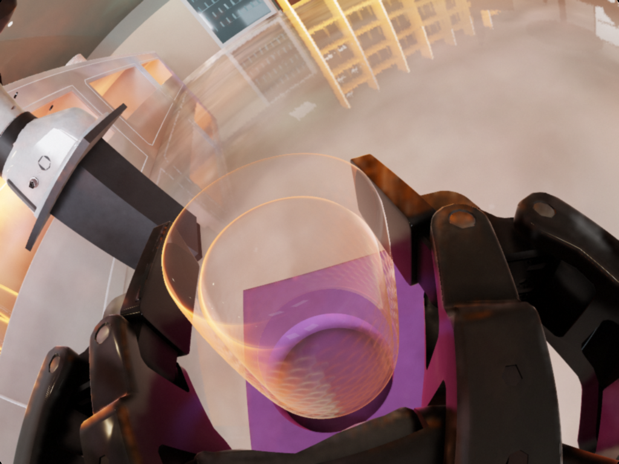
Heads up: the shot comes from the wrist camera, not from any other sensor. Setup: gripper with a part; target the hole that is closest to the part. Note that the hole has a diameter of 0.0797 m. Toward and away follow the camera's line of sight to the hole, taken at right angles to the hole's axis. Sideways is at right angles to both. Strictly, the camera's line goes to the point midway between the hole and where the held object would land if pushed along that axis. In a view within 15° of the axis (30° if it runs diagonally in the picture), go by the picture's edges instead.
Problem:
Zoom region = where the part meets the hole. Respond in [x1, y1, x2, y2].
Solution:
[130, 114, 480, 464]
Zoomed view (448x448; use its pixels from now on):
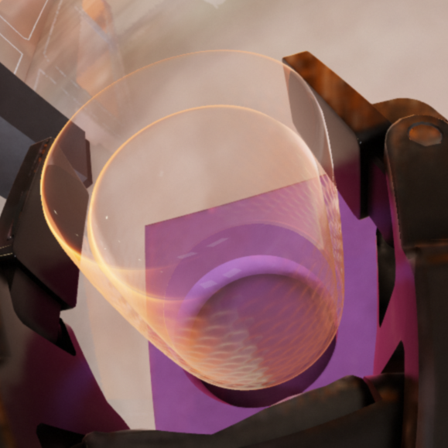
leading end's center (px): (247,297)
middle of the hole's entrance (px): (253,326)
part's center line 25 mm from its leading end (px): (235,273)
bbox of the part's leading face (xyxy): [159, 220, 343, 389]
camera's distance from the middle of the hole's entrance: 16.8 cm
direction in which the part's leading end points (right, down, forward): [0.21, 0.70, 0.68]
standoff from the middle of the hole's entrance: 28 mm
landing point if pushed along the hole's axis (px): (258,318)
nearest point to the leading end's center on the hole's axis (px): (241,307)
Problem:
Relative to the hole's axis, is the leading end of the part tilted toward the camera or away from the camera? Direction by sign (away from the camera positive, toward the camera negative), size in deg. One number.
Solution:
1
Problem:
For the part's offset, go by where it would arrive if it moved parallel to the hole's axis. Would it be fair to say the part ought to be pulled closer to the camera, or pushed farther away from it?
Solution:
pulled
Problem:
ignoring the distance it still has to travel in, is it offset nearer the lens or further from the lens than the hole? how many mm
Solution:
further from the lens, 3 mm
